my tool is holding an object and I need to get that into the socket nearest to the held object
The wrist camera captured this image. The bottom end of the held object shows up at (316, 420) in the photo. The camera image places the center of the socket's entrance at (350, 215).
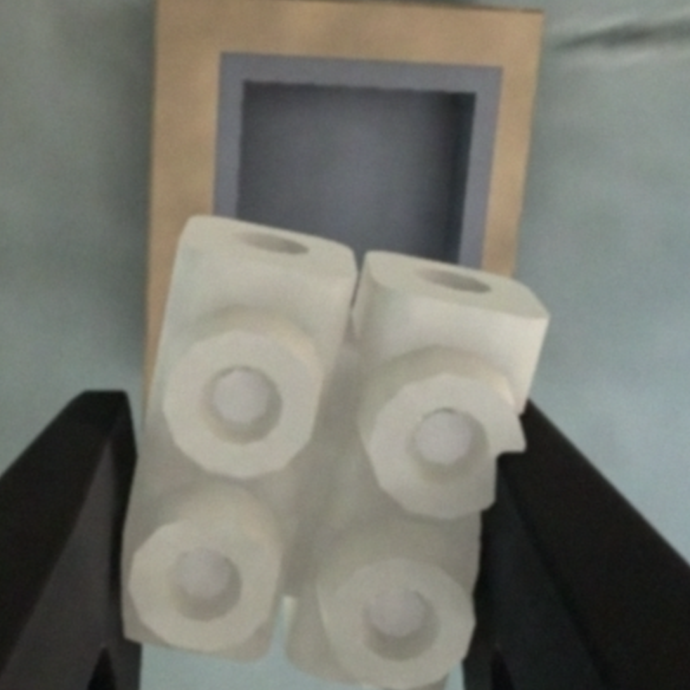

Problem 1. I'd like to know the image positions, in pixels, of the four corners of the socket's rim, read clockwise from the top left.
(242, 80), (476, 92), (450, 341), (229, 331)

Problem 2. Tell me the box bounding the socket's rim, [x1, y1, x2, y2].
[229, 80, 476, 341]

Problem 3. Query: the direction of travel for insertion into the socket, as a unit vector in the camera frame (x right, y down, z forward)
[-0.02, -0.27, 0.96]

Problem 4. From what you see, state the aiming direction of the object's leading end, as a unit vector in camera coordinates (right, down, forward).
[0.04, -0.25, 0.97]

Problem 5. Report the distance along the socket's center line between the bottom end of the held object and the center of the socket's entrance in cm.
Hard to tell from nearly end-on: probably 4.40 to 5.70 cm. A side view would help.

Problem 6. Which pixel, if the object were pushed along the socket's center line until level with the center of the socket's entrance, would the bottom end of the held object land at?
(280, 247)

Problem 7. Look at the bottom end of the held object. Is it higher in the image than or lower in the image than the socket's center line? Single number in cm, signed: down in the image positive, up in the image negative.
0.35

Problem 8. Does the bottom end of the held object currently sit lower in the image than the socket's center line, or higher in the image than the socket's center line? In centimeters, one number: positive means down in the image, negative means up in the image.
0.35

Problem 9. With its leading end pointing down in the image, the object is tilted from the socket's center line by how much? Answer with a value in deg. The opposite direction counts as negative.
1.0

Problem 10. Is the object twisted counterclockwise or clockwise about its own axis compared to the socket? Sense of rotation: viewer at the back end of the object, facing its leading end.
clockwise

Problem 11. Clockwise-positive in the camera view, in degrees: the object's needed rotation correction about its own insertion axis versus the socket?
-8.4°

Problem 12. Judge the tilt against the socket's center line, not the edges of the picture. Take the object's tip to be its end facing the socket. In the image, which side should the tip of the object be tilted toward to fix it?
Left

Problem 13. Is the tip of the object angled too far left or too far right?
Too far right
